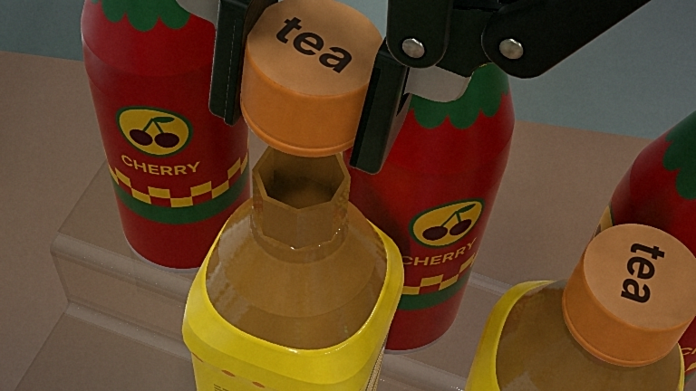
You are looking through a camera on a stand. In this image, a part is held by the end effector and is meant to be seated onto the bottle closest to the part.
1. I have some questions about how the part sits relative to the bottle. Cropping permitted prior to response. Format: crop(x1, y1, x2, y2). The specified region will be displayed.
crop(170, 0, 500, 330)
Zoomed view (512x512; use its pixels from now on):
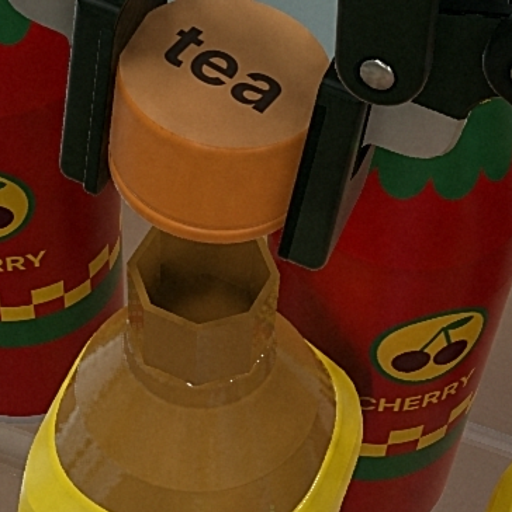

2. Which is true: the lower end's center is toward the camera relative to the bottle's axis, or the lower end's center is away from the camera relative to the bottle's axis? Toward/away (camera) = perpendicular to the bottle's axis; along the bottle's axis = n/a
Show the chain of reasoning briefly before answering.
Lower end at [211, 167], bottle at [203, 268]
Gap along the axis ≈ 30.5 mm
Pushed straight on, it lands at [206, 286]
Its miss has a component of 17.4 px toward the camera
Scale that way ≈ 4.76 px/mm
Offset = 17.4 / 4.76 = 3.7 mm
Answer: toward

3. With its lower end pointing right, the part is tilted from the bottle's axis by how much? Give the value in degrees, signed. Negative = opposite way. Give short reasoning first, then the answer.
Lower end at [211, 167]
20 mm back along its center line: [226, 72]
If it were straight, that would be at [215, 73]
The difference has a component of 10.5 px right
At about 7.16 px/mm, that's 10.5 / 7.16 = 1.5 mm
Its back end leans asin(1.5 / 20) = 4° that way, so its lower end points left
Answer: -4

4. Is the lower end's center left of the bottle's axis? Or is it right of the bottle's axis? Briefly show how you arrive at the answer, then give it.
Lower end at [211, 167], bottle at [203, 268]
Gap along the axis ≈ 30.5 mm
Pushed straight on, it lands at [206, 286]
Its miss has a component of 3.8 px right
Scale that way ≈ 5.95 px/mm
Offset = 3.8 / 5.95 = 0.6 mm
Answer: right
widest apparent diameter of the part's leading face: 207 px
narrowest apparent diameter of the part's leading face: 153 px
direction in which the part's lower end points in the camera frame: [-0.14, 0.59, 0.79]
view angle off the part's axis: 42 degrees
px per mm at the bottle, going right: 5.9
